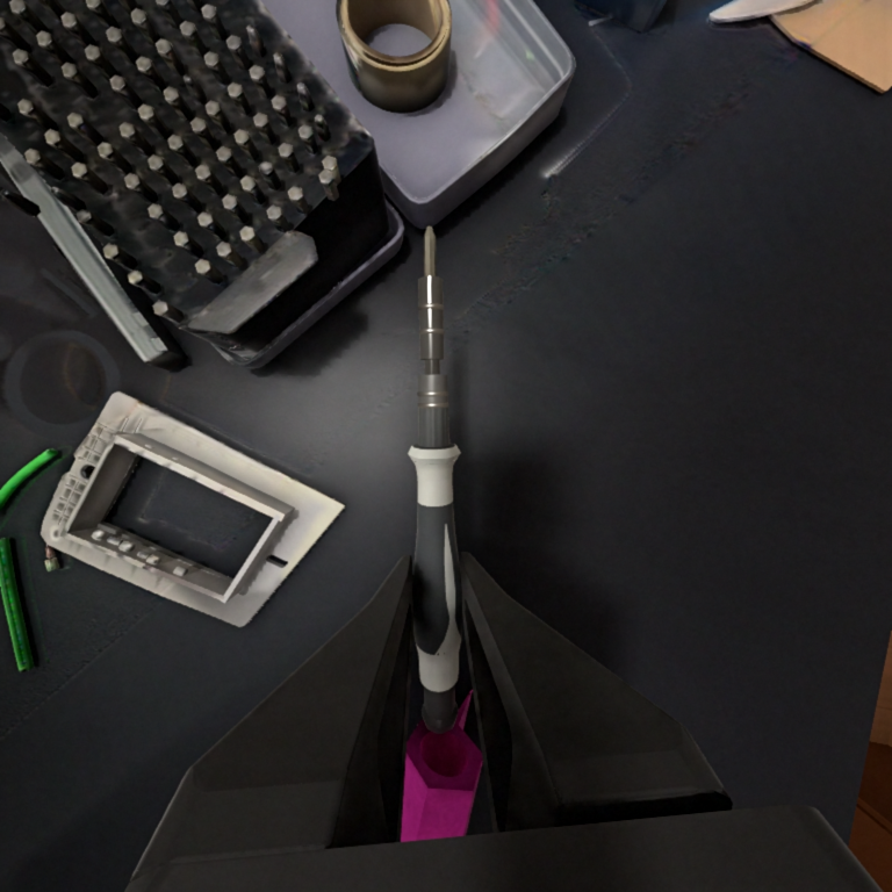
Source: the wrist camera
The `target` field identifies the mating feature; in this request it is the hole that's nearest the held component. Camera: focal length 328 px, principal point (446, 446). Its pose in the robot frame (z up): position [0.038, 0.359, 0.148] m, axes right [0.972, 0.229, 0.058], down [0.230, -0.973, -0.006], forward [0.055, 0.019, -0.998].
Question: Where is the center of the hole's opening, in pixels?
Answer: (444, 751)
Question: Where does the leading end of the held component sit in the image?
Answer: (440, 716)
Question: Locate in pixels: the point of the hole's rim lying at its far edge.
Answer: (448, 732)
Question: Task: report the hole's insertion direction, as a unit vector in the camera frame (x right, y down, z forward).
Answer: [-0.23, 0.97, -0.02]
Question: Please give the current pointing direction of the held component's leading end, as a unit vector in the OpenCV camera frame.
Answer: [0.02, 0.98, 0.19]
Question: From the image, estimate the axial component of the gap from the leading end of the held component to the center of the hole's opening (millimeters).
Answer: 6 mm
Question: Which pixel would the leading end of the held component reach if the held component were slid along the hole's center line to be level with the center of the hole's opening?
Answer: (436, 732)
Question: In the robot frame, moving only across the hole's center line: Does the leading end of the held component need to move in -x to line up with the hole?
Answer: no
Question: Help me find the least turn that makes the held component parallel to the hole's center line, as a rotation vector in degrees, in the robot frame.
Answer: [-11, 0, -15]
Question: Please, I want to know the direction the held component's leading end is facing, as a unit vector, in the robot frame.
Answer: [0.25, -0.95, -0.20]
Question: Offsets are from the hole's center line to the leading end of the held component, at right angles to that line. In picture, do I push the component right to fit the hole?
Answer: Yes
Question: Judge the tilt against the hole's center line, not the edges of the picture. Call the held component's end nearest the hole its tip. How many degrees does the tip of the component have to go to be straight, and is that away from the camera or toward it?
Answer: 14.7°, toward the camera
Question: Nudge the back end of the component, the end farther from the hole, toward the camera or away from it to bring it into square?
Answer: Away from it
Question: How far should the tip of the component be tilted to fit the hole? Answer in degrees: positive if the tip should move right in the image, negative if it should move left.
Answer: -11.4°
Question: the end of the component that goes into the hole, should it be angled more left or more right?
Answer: left
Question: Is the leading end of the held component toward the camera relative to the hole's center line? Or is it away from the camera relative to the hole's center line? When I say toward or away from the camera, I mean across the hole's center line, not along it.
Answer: away
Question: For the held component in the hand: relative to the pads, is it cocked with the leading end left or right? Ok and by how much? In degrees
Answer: left, 0.7 degrees
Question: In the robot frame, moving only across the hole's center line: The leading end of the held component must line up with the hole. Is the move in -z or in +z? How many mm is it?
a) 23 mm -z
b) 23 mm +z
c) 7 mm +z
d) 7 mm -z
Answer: c
